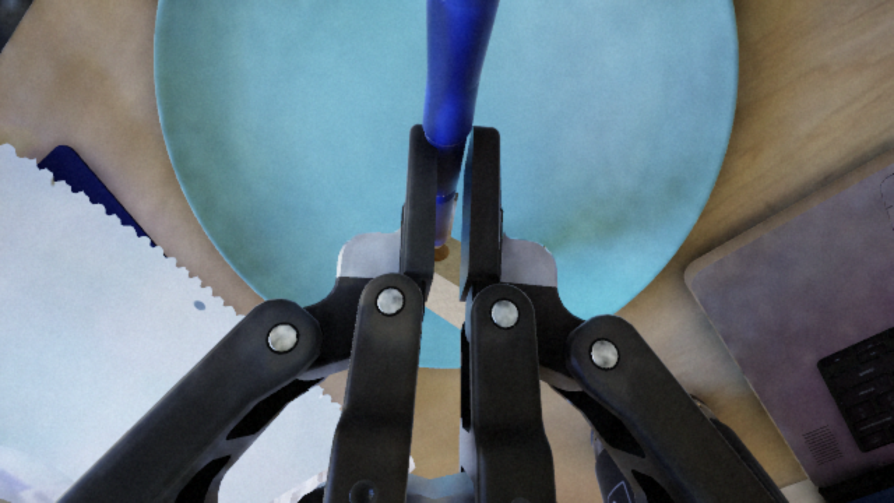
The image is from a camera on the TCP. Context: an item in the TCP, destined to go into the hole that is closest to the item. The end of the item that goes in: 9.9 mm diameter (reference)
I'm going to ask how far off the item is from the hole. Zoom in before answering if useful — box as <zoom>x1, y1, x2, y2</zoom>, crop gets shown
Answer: <zoom>370, 150, 510, 290</zoom>
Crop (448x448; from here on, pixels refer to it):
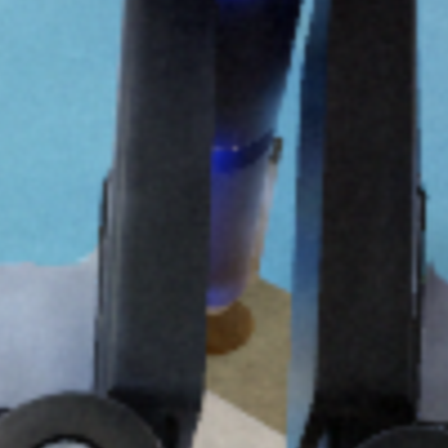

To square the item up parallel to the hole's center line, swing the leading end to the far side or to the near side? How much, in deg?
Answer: Near side, 26 degrees

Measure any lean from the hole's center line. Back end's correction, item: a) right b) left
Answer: b
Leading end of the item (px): (209, 292)
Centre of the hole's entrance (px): (211, 324)
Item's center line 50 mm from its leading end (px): (226, 138)
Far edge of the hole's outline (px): (211, 293)
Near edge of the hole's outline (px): (211, 356)
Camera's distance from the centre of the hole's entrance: 17.8 cm
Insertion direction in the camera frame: [-0.02, 0.68, 0.74]
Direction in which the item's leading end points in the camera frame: [-0.06, 0.28, 0.96]
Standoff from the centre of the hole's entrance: 6.3 mm
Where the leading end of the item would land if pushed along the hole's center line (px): (209, 324)
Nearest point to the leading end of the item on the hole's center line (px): (211, 292)
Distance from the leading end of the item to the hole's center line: 0.3 mm
